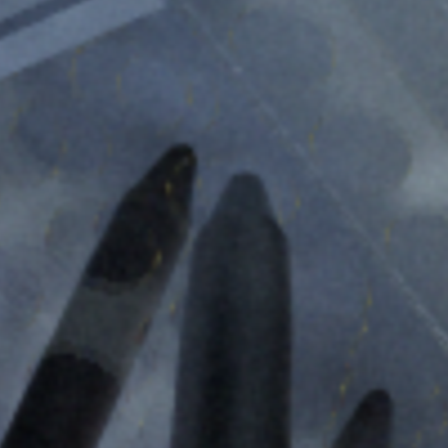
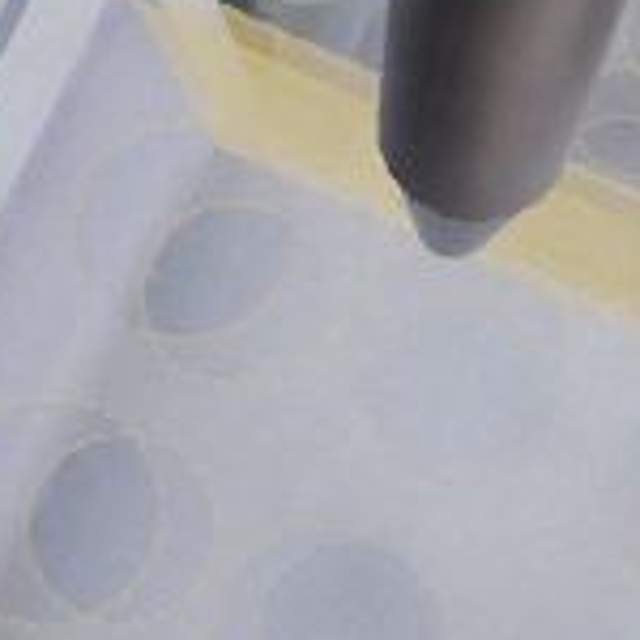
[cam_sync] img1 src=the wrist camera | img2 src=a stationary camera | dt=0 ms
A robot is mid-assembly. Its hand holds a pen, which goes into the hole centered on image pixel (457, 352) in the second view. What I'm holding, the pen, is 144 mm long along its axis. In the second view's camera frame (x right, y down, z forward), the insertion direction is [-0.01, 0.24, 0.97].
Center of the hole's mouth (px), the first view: (223, 205)
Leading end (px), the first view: (245, 181)
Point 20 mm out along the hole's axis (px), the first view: (177, 334)
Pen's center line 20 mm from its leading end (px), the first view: (239, 292)
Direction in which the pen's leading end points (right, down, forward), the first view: [-0.04, -0.55, 0.84]
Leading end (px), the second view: (451, 232)
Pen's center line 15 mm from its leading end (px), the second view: (477, 117)
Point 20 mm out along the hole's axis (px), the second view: (456, 301)
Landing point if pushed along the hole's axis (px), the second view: (451, 239)
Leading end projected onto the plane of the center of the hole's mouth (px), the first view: (249, 169)
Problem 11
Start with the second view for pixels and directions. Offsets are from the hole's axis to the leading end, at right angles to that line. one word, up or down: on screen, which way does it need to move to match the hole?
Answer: down
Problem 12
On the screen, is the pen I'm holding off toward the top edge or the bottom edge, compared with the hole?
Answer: top
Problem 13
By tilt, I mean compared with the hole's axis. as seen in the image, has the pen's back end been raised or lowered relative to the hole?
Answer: it's been raised.
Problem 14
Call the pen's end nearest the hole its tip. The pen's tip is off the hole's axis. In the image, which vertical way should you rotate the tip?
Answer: Up
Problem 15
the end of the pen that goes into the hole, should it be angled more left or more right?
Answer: right
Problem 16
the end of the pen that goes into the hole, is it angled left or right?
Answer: left
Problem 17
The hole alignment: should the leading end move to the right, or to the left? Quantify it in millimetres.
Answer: 0 mm
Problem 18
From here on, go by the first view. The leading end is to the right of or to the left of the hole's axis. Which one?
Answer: Right
